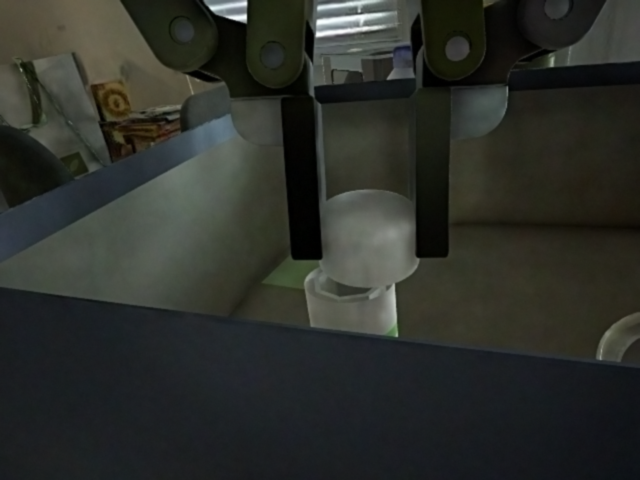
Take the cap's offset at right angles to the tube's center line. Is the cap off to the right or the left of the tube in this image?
The right
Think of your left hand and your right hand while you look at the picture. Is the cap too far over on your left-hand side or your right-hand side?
It's too far over on the right-hand side.
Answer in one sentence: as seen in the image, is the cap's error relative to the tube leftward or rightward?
Its error is rightward.
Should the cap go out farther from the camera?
Yes
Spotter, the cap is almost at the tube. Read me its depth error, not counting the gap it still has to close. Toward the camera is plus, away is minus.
+3.5 mm
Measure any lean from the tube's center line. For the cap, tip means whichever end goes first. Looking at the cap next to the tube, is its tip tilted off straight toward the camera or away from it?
Its tip is tilted off away from the camera.
